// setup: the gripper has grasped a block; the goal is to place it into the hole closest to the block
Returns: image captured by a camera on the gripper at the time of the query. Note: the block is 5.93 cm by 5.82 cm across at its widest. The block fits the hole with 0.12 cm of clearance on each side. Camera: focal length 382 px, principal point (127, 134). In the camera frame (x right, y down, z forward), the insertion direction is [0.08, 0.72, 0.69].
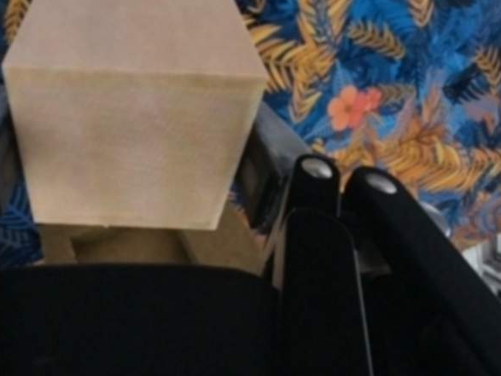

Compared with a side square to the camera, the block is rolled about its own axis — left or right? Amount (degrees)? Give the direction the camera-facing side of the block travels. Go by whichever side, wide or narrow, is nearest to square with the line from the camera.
1° right
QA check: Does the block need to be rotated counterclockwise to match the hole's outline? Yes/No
Yes
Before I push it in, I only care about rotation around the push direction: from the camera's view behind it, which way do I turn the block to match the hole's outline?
Counterclockwise
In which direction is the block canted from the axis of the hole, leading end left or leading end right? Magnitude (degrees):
7° left
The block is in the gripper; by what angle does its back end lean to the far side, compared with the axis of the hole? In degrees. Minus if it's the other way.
1
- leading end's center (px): (126, 162)
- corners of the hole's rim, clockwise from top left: (68, 238), (169, 204), (218, 299), (97, 347)
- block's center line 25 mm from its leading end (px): (129, 111)
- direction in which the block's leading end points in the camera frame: [-0.04, 0.74, 0.68]
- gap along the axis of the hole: 81.8 mm
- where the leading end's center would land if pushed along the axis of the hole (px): (138, 265)
